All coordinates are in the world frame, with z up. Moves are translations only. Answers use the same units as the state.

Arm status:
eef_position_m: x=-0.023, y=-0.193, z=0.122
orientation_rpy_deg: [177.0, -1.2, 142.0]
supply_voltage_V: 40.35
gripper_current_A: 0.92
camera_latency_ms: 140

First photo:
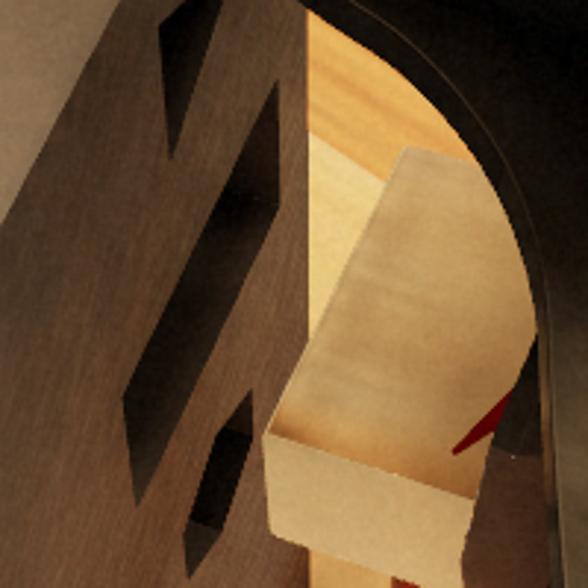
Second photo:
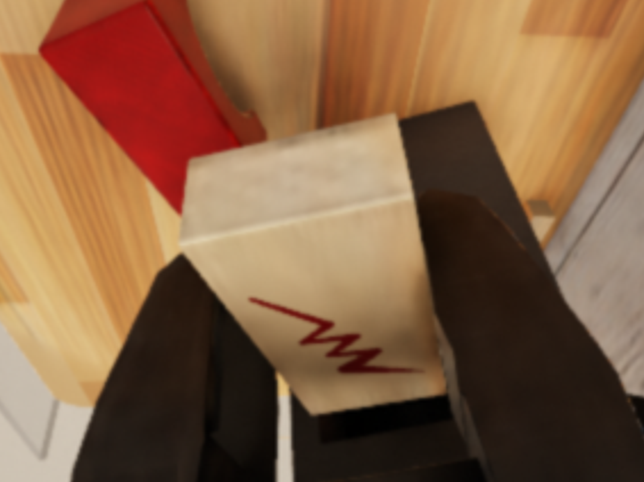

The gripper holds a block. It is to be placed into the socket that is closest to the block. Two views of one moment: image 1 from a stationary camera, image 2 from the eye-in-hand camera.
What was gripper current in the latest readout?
0.92 A
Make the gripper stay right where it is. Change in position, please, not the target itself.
x=0.000, y=0.000, z=0.000
